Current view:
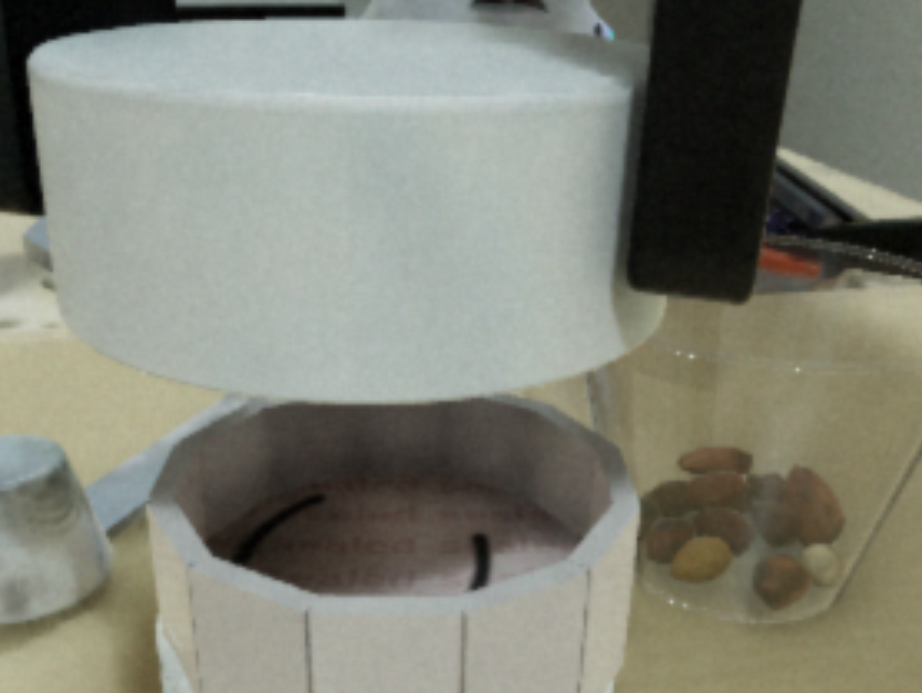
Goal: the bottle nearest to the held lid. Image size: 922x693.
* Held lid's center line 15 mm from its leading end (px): [365, 74]
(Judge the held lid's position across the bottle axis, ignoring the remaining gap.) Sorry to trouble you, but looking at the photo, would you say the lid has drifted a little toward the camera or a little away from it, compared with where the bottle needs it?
away
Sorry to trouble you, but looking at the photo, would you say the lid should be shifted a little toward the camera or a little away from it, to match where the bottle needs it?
toward
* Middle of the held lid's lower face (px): [365, 282]
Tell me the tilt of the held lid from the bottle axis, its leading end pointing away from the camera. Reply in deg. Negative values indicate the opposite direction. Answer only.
1
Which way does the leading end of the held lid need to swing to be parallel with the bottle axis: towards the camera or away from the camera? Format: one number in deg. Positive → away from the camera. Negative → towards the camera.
-1
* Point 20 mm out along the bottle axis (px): [394, 224]
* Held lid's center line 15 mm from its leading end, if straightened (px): [362, 74]
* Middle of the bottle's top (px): [395, 472]
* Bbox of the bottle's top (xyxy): [147, 378, 640, 614]
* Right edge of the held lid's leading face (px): [655, 284]
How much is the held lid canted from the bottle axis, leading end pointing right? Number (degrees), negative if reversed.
-1
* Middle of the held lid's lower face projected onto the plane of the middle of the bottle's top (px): [369, 457]
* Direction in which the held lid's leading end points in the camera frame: [-0.02, 0.90, 0.43]
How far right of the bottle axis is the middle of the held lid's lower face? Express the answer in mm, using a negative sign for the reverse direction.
-2.1
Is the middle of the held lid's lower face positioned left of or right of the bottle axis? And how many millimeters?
Left, 2.1 mm
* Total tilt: 1 degree
